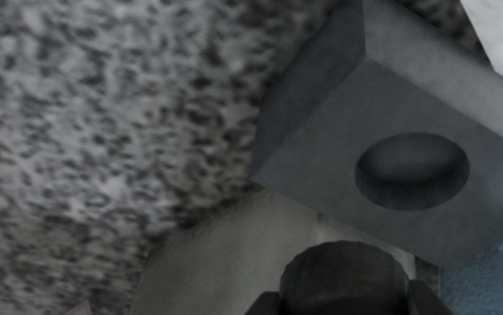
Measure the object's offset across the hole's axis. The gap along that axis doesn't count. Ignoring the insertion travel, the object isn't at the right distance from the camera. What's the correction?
Move it farther from the camera.
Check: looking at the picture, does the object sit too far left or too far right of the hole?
Too far left
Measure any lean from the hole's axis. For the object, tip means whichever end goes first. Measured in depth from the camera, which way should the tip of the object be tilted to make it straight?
Toward the camera
